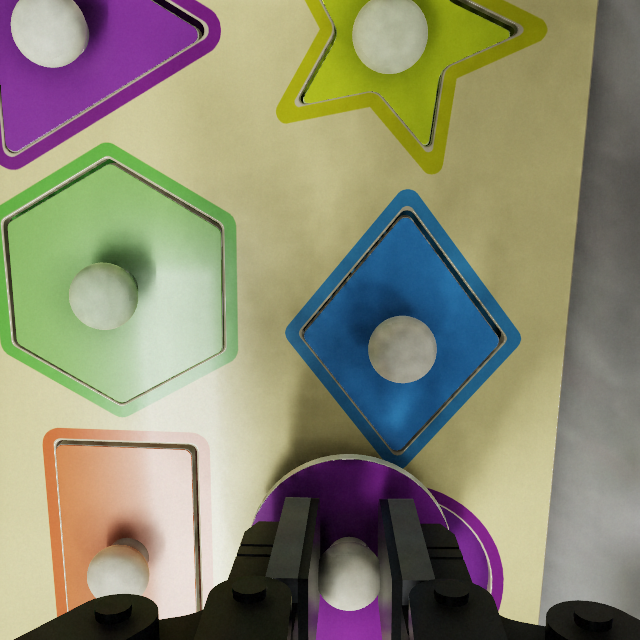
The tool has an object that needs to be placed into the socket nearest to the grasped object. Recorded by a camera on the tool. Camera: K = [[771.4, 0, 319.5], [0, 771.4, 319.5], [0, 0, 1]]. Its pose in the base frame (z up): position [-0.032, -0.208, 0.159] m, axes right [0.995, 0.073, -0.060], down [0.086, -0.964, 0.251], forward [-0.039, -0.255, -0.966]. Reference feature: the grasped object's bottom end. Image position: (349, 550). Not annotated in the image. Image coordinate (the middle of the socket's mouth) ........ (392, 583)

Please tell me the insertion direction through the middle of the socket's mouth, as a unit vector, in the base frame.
[0.00, 0.00, -1.00]
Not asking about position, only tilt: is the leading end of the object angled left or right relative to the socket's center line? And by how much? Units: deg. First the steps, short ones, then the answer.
Leading end at (349, 550)
10 mm back along its center line: (349, 573)
If it were straight, that would be at (348, 578)
The difference has a component of 0.8 px right
At about 5.08 px/mm, that's 0.8 / 5.08 = 0.2 mm
Its tail end leans asin(0.2 / 10) = 1° that way, so its leading end points left
Answer: left, 1°
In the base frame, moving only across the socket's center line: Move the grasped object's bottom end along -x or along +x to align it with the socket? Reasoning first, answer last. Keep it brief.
Move right ≈ 9.1 mm, along [1.00, 0.10, 0.00]
Move to the far side ≈ 12.7 mm, along [0.10, -1.00, 0.00]
x: 9.1 × 1.0 + 12.7 × 0.1 = 10.4 mm
Answer: +x
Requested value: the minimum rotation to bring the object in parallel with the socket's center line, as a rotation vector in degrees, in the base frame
[6, 0, 0]
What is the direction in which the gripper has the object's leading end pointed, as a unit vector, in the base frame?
[-0.01, -0.10, -1.00]
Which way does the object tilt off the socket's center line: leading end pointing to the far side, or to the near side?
far side
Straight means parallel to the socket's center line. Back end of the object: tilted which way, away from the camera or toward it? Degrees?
Toward the camera, 5°
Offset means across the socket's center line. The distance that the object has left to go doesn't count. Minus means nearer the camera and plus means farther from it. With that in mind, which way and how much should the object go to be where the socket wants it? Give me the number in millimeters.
+12.7 mm
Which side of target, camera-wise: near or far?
Near.
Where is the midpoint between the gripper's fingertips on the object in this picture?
(348, 560)
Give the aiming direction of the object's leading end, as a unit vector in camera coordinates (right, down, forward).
[0.05, -0.16, 0.99]
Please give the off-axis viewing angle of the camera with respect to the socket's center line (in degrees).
33°
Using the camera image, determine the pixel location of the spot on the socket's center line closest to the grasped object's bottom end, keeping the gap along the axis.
(393, 604)
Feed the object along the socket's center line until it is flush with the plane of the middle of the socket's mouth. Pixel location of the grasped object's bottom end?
(350, 531)
